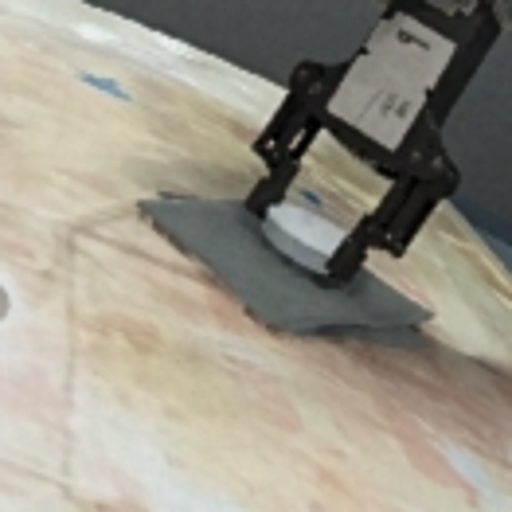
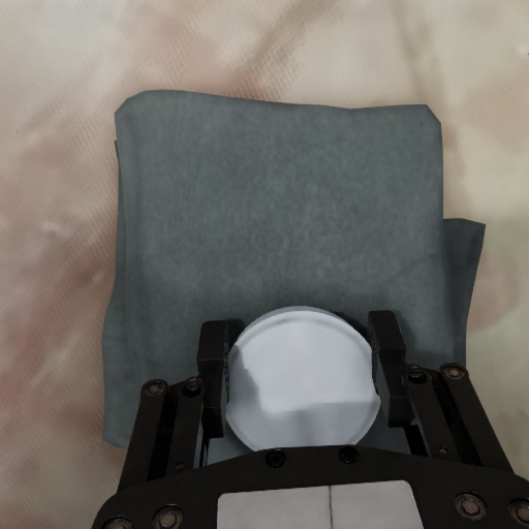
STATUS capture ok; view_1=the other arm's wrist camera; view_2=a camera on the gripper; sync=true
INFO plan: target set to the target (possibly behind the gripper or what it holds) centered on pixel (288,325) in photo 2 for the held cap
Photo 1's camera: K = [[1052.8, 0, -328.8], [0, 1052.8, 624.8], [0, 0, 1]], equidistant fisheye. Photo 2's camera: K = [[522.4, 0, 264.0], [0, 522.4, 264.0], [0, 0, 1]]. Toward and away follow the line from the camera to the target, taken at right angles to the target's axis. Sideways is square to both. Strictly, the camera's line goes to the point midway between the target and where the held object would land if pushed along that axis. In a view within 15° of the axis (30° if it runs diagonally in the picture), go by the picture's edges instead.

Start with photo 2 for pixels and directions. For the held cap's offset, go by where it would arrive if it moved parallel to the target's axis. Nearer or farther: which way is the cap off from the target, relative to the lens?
Farther
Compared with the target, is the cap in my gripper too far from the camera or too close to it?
It's too far from the camera.
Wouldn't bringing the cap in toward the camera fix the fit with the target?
Yes
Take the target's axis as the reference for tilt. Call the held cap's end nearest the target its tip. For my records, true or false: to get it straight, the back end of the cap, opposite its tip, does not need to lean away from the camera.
False
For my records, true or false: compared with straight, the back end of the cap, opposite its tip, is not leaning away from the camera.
True
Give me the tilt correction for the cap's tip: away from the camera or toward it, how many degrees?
Toward the camera, 3°
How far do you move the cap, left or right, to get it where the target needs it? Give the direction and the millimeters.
1.3 mm left
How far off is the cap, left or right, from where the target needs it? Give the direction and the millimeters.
1.3 mm right
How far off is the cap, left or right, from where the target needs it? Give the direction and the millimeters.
1.3 mm right
